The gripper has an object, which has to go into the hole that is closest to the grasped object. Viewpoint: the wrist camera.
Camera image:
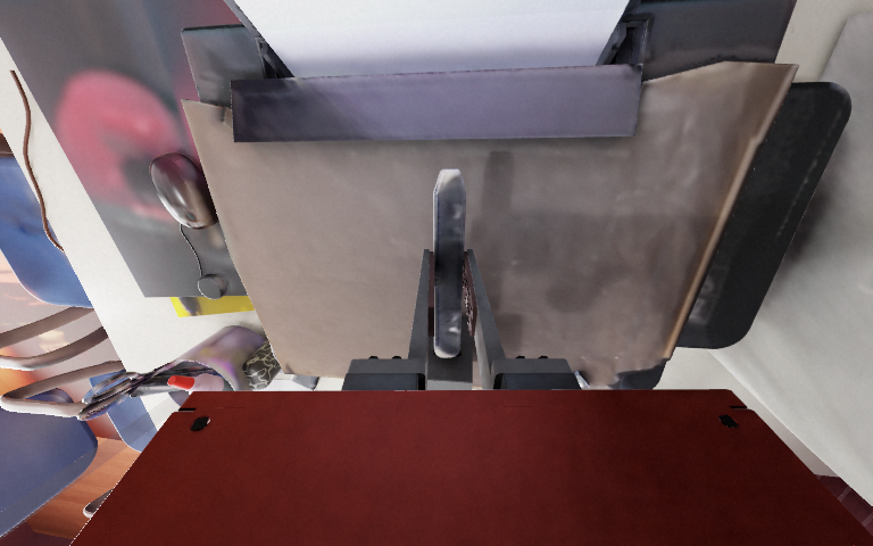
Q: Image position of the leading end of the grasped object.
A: (446, 354)
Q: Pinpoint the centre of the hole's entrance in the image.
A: (447, 350)
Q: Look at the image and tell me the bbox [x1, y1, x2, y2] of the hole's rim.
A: [432, 344, 462, 356]
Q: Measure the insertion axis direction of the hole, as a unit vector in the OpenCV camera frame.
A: [0.01, 0.91, 0.41]
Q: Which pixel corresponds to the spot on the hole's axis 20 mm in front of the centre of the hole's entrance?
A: (447, 327)
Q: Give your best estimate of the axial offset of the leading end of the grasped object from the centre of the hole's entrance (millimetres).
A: 3 mm
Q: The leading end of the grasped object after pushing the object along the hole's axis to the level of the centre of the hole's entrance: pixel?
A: (446, 357)
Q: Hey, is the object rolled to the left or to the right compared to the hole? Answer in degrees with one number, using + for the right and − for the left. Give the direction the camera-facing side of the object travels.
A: 8
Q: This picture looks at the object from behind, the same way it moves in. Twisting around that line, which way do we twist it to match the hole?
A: Clockwise.
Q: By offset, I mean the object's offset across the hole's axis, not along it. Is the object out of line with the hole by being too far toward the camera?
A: Yes
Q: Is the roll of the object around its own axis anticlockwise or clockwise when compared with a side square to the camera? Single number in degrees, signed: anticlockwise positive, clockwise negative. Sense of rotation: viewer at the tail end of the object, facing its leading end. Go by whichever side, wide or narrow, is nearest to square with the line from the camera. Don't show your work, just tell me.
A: 4
